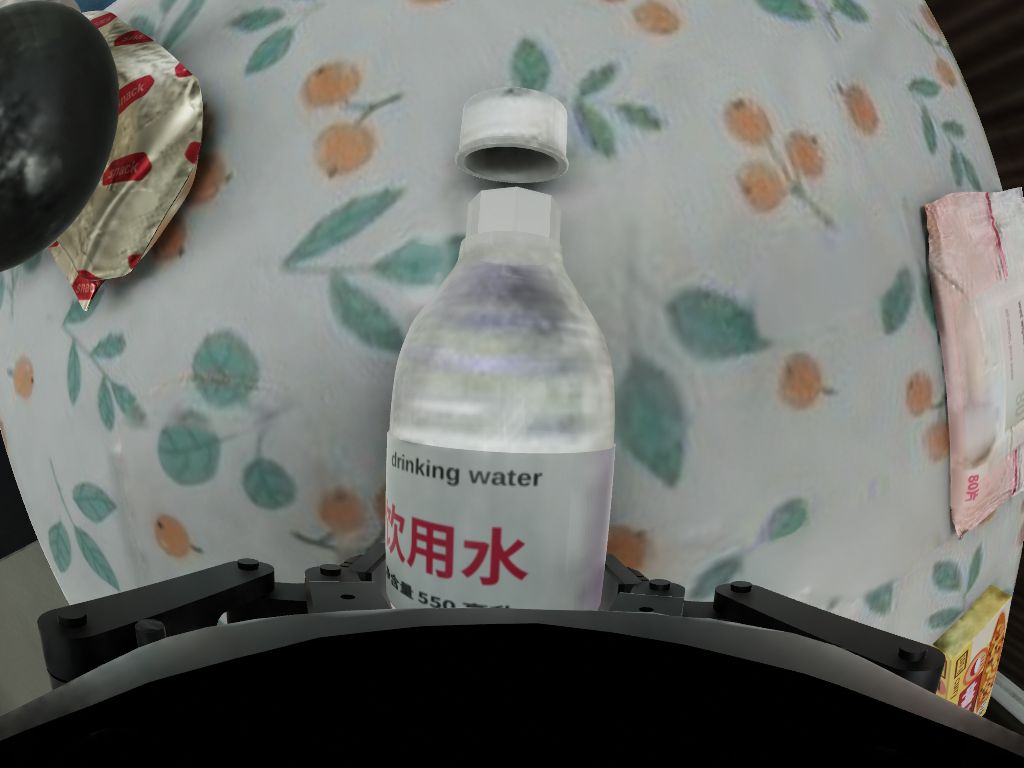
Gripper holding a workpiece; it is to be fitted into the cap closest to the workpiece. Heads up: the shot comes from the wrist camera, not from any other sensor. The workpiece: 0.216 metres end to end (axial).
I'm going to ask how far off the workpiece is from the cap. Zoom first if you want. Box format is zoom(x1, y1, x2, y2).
zoom(220, 30, 720, 530)
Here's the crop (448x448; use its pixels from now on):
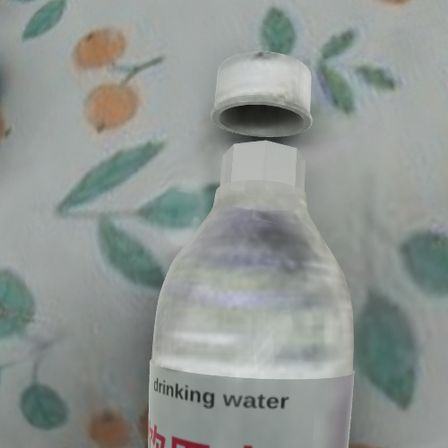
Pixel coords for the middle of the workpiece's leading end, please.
(264, 157)
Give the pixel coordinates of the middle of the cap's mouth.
(261, 121)
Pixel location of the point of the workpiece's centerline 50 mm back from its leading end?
(254, 319)
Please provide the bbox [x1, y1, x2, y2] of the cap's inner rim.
[219, 104, 304, 135]
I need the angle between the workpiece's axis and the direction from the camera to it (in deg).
67.7 degrees
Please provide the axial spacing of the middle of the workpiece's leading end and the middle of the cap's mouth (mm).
11.8 mm
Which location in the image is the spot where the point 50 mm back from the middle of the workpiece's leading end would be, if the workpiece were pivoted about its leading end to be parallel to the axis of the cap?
(254, 318)
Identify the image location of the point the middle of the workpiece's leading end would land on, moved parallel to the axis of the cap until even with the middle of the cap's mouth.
(266, 122)
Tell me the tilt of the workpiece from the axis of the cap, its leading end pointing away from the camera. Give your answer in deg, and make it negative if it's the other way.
6.0
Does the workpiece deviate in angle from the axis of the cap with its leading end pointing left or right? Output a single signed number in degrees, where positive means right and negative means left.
-0.3
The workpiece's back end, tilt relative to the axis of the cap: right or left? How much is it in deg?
Right, 0.3 degrees
